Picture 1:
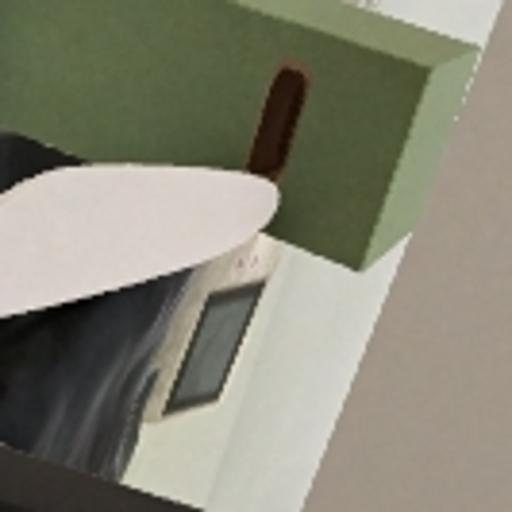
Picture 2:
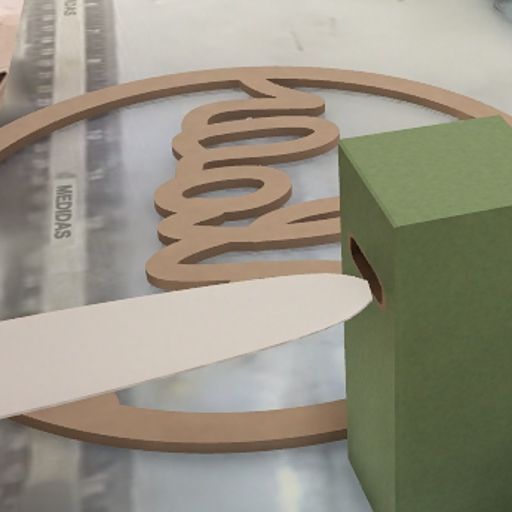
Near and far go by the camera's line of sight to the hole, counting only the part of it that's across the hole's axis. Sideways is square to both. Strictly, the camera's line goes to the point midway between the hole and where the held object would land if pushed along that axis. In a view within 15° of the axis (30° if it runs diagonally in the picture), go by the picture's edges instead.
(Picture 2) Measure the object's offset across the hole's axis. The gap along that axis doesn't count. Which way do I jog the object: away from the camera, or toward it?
away
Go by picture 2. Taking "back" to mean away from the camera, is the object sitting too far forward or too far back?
too far forward
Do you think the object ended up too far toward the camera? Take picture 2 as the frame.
Yes
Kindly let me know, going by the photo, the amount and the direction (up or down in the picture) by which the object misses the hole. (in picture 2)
Down, 4 mm
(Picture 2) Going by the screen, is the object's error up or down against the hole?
The error is down on the screen.
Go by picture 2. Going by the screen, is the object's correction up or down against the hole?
The correction is up on the screen.
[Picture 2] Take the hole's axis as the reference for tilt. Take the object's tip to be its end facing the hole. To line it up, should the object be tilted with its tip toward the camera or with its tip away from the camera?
Tilt it 8.8° with its tip away from the camera.
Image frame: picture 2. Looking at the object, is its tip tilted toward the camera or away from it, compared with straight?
toward
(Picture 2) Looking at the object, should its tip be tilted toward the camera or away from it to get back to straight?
away
